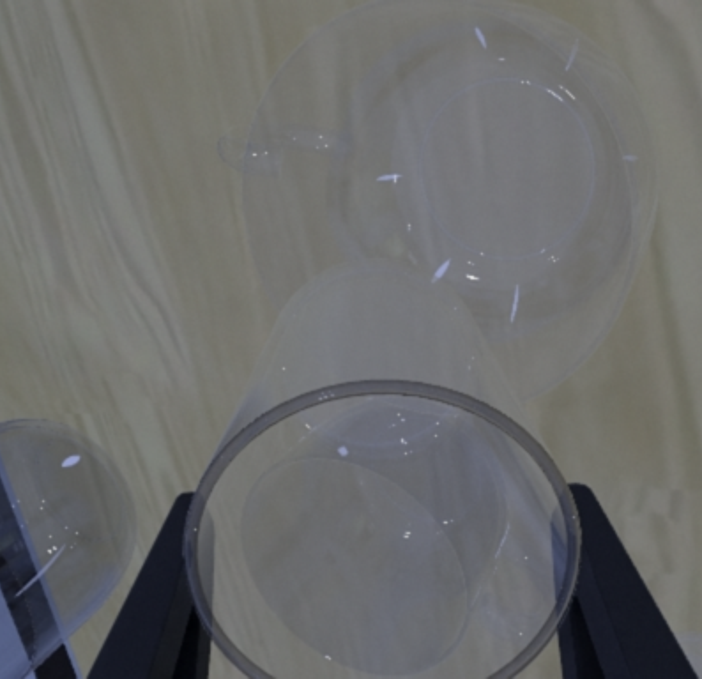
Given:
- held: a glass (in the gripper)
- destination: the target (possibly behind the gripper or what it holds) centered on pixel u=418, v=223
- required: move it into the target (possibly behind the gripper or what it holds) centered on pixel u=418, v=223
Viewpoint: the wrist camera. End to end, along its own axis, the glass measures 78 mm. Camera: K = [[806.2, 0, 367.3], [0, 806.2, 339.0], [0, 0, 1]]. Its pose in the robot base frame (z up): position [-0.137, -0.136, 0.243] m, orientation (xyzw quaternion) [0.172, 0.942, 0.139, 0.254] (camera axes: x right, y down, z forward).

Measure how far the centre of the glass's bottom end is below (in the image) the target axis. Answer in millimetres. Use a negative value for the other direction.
26.0
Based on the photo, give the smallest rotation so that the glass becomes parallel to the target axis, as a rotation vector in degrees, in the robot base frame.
[9, 24, 0]
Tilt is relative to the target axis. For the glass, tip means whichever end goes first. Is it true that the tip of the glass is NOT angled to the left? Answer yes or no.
no
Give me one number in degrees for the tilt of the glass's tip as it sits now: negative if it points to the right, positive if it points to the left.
+25.7°
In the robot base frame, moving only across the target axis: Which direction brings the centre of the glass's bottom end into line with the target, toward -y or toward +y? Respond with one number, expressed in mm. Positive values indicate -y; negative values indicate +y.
22.8
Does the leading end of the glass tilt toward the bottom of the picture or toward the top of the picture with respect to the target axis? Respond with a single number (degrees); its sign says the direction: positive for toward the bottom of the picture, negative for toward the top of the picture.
2.9
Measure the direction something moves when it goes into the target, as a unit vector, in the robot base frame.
[0.00, 0.00, -1.00]
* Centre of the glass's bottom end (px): [374, 357]
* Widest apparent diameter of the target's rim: 416 px
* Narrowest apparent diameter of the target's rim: 377 px
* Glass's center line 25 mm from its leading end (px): [376, 403]
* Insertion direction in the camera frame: [0.43, -0.35, 0.83]
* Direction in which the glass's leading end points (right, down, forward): [0.00, -0.34, 0.94]
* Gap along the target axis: 21.7 mm
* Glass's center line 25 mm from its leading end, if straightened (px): [322, 403]
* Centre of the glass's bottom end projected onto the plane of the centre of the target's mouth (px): [411, 325]
